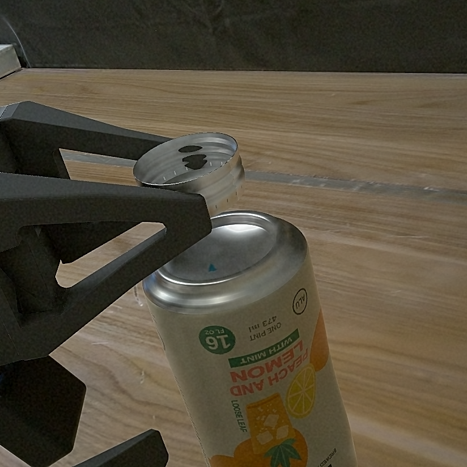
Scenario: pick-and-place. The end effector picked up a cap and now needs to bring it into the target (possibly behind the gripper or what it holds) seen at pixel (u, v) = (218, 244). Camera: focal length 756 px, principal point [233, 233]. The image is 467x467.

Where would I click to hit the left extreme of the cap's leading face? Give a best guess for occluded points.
[148, 212]

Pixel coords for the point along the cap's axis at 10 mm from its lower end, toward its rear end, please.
[190, 174]

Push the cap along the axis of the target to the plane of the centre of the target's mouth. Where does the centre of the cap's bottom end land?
[211, 246]

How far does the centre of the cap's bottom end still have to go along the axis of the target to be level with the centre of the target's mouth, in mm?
21.8 mm

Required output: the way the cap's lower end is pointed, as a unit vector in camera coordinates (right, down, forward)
[0.23, 0.83, 0.51]

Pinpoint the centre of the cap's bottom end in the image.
[197, 197]

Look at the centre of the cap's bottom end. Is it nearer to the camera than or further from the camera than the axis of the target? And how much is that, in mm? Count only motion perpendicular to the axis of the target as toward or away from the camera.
0.3 mm nearer

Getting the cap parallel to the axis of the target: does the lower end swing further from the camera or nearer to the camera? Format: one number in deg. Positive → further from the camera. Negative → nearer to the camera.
-1

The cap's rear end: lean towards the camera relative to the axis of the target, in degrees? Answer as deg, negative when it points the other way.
1

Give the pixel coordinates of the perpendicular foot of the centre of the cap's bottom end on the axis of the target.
[204, 195]

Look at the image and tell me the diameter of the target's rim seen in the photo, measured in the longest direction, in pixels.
116

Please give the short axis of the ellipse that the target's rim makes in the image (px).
58

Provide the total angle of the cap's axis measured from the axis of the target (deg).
1
